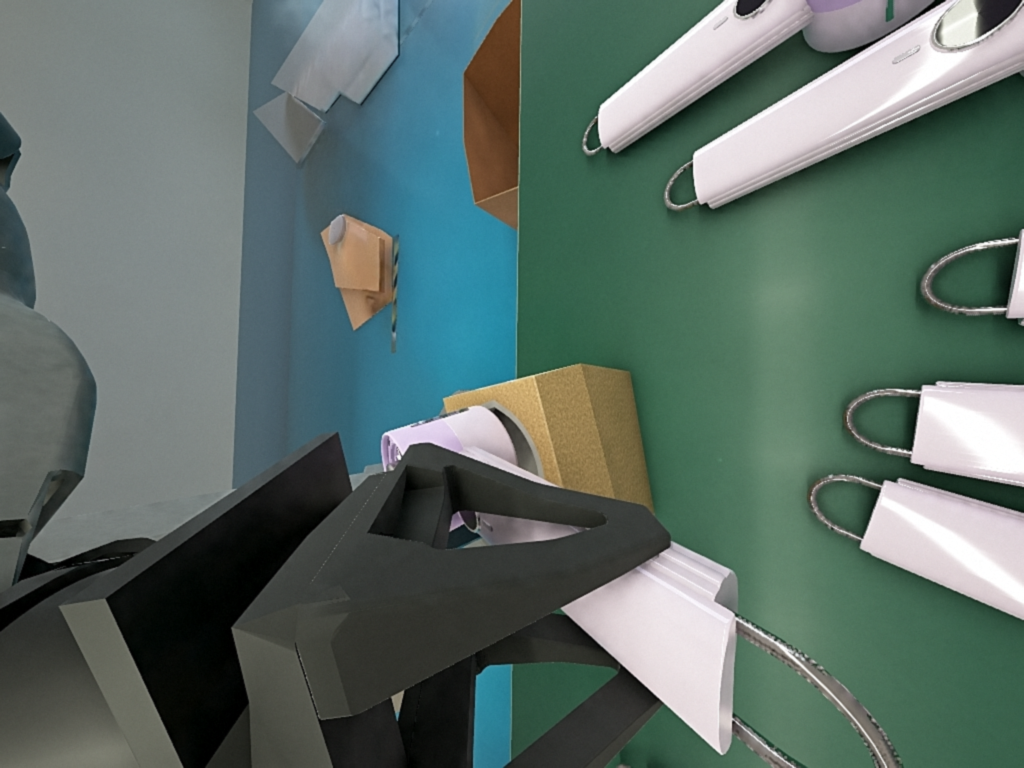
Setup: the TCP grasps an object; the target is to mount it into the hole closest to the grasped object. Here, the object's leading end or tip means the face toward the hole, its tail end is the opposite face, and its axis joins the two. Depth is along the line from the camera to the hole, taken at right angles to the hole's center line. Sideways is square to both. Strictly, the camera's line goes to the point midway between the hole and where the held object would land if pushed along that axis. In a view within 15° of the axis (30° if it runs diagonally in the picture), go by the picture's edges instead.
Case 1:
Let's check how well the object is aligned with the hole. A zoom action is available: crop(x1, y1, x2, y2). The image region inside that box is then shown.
crop(410, 310, 650, 550)
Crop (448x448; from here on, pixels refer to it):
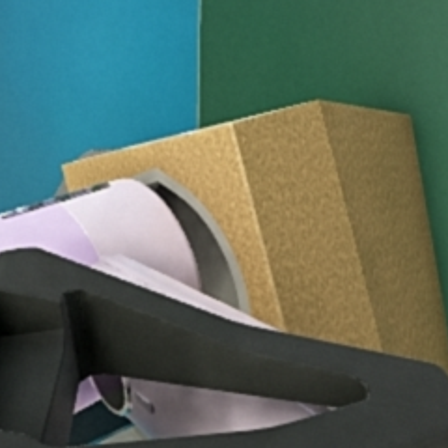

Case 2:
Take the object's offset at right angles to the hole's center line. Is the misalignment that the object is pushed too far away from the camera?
Yes

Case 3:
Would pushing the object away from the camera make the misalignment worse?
Yes

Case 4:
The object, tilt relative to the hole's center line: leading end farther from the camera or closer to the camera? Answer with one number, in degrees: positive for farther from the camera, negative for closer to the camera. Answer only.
-2

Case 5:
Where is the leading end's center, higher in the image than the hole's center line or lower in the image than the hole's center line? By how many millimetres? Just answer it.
8 mm higher

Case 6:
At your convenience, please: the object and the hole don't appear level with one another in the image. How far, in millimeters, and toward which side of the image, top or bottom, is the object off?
Toward the top, 8 mm

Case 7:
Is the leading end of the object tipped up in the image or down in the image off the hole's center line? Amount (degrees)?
1° down

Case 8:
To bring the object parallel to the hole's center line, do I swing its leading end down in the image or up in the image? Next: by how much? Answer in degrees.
1° up
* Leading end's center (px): (148, 264)
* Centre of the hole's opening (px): (170, 279)
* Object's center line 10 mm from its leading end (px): (124, 274)
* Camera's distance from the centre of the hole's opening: 20.4 cm
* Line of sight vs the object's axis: 62°
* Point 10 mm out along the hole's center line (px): (147, 290)
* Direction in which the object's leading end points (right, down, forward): [0.78, -0.22, 0.58]
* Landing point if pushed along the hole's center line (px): (158, 259)
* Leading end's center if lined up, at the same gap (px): (160, 284)
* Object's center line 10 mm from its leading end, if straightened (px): (124, 274)
